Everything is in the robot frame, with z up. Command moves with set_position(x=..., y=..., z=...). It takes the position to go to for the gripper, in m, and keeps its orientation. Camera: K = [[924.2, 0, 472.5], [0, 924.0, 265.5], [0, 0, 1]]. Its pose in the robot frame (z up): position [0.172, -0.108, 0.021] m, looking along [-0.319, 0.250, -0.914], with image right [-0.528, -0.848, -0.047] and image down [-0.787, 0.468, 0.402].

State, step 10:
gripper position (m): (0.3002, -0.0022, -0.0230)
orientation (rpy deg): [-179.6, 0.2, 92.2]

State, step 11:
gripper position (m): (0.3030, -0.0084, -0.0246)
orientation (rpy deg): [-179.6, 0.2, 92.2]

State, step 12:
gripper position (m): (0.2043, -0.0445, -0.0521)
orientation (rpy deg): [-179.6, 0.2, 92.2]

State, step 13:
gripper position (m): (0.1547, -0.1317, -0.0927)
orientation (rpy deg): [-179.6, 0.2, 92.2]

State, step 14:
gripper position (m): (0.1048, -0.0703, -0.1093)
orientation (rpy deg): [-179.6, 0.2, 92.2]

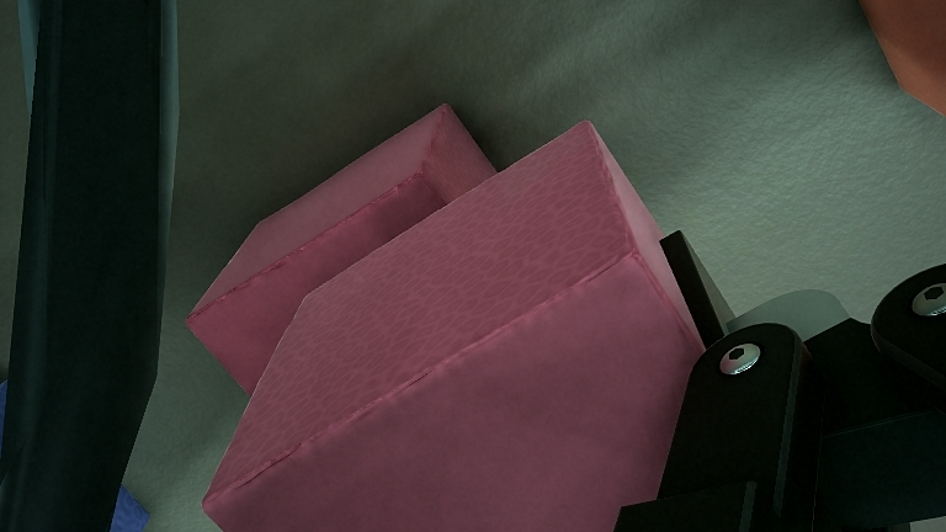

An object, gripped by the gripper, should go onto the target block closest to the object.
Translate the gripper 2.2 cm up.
set_position(x=0.1048, y=-0.0703, z=-0.0873)
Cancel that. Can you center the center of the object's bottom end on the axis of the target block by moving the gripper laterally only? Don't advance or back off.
set_position(x=0.1065, y=-0.0378, z=-0.1093)
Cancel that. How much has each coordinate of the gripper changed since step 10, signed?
(-0.1954, -0.0681, -0.0863)
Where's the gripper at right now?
(0.1048, -0.0703, -0.1093)
